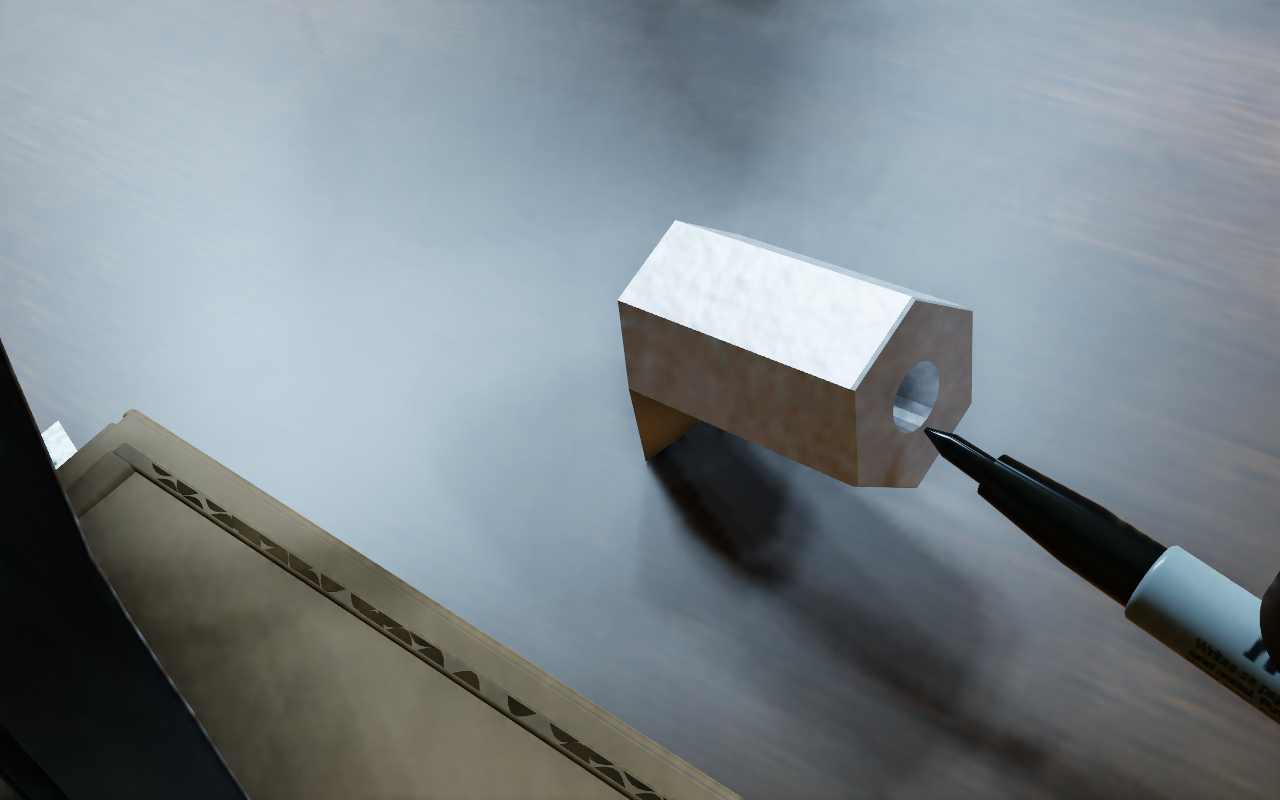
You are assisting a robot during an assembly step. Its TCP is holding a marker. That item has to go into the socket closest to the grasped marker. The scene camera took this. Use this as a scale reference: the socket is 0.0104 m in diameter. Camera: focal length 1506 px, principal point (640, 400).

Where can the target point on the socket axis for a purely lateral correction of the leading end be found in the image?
(937, 405)

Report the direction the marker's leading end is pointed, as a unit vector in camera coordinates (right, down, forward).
[-0.72, -0.53, 0.45]

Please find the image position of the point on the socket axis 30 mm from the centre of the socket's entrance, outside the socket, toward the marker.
(1112, 470)

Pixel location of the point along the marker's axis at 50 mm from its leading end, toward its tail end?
(1256, 652)

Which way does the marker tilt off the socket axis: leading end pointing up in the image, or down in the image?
Up

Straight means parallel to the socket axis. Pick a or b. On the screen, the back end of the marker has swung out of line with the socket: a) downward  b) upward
a

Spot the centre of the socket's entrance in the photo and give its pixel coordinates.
(916, 397)

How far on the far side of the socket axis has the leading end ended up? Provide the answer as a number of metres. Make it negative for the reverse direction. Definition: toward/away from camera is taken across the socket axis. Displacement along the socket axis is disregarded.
0.000

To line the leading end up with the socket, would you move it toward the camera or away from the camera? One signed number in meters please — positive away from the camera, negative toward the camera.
0.000

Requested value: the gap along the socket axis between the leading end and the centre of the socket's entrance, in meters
0.003 m

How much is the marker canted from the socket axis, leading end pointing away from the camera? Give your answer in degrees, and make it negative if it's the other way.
-12

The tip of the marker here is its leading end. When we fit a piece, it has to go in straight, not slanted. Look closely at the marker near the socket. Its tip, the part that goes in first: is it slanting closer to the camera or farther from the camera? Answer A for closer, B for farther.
A

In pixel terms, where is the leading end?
(925, 429)

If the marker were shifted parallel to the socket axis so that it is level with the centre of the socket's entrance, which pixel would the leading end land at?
(905, 421)
